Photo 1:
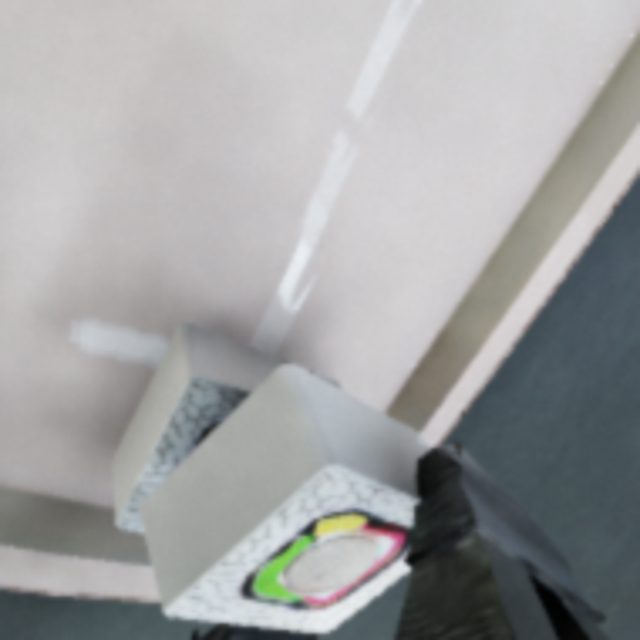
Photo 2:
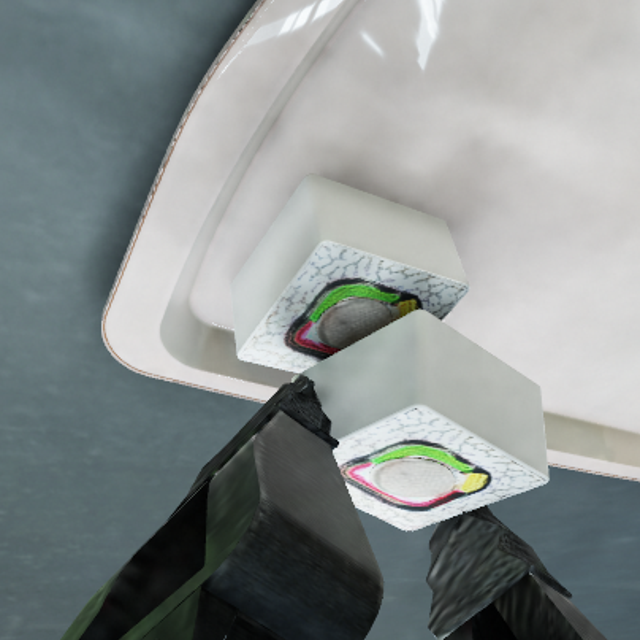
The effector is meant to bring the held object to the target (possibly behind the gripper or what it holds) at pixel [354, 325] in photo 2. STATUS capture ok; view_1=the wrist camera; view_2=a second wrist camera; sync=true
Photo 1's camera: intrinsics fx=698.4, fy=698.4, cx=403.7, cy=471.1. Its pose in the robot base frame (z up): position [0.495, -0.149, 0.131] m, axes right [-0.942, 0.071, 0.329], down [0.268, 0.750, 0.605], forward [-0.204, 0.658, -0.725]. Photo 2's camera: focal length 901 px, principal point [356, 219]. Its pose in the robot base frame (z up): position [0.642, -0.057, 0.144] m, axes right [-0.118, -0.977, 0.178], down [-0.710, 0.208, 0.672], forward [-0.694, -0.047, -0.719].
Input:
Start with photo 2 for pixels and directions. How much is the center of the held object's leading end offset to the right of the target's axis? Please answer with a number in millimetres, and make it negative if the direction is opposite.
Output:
+9.4

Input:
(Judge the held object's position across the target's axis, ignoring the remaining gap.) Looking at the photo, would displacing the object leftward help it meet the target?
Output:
Yes

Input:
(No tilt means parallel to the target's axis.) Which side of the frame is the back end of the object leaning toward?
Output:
Left

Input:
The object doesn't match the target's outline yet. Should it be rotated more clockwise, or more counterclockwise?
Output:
It should be rotated more counterclockwise.

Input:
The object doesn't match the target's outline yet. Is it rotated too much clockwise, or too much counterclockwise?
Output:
It's rotated too much clockwise.

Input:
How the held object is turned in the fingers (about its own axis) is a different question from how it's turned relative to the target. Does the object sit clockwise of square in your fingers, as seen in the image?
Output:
Yes

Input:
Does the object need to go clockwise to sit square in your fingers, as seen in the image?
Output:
No

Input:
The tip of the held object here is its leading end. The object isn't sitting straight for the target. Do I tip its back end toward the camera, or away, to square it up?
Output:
Toward

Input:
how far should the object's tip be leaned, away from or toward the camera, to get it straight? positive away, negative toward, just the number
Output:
+2°

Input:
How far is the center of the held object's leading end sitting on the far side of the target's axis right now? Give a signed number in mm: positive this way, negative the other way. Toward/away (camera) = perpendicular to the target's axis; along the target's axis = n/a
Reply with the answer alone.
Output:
+8.7

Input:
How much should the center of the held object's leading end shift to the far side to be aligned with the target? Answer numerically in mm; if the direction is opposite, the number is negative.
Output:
-8.7
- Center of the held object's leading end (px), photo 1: [288, 466]
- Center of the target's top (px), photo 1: [245, 482]
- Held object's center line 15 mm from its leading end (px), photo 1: [316, 535]
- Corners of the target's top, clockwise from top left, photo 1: [192, 372], [372, 436], [285, 566], [111, 531]
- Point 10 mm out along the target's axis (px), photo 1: [253, 516]
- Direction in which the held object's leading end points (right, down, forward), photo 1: [-0.39, -0.75, 0.53]
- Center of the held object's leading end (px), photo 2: [415, 380]
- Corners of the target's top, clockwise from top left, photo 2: [322, 240], [475, 288], [379, 395], [233, 361]
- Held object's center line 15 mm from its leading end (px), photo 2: [414, 447]
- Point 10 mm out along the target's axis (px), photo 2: [362, 363]
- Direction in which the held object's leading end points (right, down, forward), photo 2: [0.06, -0.74, 0.67]
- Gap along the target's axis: 11.0 mm
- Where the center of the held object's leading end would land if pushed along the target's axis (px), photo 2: [403, 339]
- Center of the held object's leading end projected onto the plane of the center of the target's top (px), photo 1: [276, 431]
